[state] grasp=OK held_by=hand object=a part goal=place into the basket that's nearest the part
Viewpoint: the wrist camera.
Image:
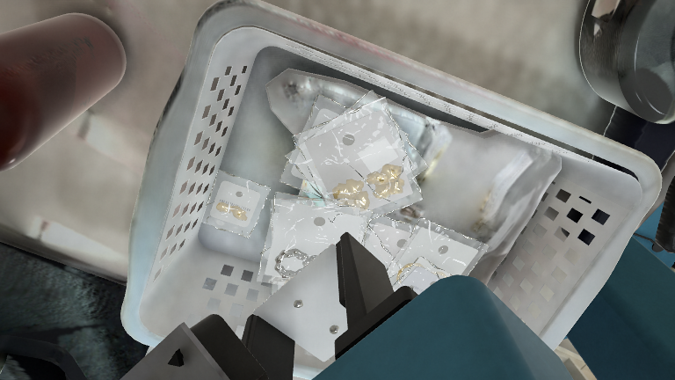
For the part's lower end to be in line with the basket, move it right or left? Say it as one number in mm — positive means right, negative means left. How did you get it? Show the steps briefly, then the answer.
Leading end at (327, 306), basket at (385, 257)
Gap along the axis ≈ 48.4 mm
Pushed straight in, it lands at (322, 245)
Its miss has a component of 60.0 px left
Scale that way ≈ 1.89 px/mm
Offset = 60.0 / 1.89 = 31.7 mm
=> 31.7
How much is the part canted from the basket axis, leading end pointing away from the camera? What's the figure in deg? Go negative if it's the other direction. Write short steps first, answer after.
If it were straight, the part would be seen about 40° from end-on
It's seen about 40° from end-on
Its back end leans 40 - 40 = 0°
=> 0
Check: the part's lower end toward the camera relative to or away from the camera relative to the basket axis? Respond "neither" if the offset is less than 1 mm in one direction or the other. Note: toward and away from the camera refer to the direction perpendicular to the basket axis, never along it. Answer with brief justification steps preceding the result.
Leading end at (327, 306), basket at (385, 257)
Gap along the axis ≈ 48.4 mm
Pushed straight in, it lands at (322, 245)
Its miss has a component of 24.8 px toward the camera
Scale that way ≈ 1.58 px/mm
Offset = 24.8 / 1.58 = 15.7 mm
=> Toward
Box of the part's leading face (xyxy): [252, 243, 402, 361]
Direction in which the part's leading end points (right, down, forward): [-0.08, -0.45, 0.89]
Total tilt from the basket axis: 0°
